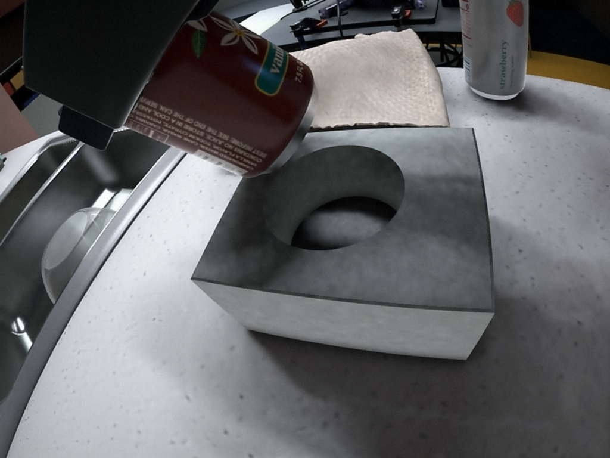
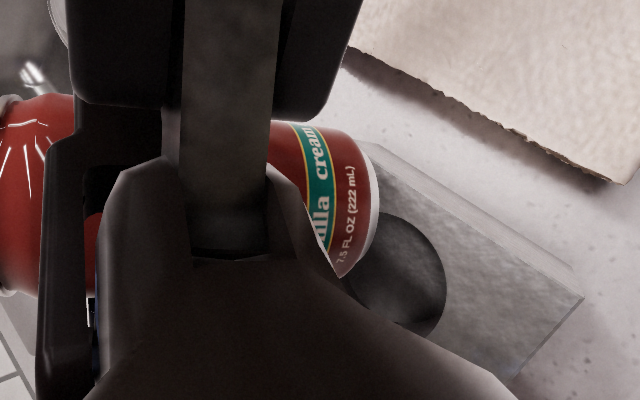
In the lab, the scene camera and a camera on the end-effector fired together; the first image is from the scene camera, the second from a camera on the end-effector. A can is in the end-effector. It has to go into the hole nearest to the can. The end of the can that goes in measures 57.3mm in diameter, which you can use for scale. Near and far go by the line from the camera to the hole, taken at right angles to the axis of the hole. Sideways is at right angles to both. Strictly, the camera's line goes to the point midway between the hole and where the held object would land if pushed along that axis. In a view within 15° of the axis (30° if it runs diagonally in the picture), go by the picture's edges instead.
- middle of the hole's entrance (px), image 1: [331, 189]
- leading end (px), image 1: [286, 127]
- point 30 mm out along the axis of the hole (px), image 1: [311, 128]
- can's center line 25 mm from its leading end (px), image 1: [238, 101]
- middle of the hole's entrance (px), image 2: [374, 281]
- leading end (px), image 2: [345, 204]
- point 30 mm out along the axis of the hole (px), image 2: [344, 301]
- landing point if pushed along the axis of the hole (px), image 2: [361, 202]
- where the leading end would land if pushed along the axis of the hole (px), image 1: [296, 153]
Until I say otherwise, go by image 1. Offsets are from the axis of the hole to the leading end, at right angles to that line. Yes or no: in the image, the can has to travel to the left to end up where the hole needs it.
No
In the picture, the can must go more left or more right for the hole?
More right
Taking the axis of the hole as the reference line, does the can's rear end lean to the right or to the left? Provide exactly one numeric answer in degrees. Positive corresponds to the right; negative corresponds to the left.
-36
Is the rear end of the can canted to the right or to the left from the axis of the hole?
left
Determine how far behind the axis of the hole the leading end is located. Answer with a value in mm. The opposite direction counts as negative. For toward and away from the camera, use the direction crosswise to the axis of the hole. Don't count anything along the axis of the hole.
33
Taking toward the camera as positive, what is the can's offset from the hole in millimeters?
-33 mm
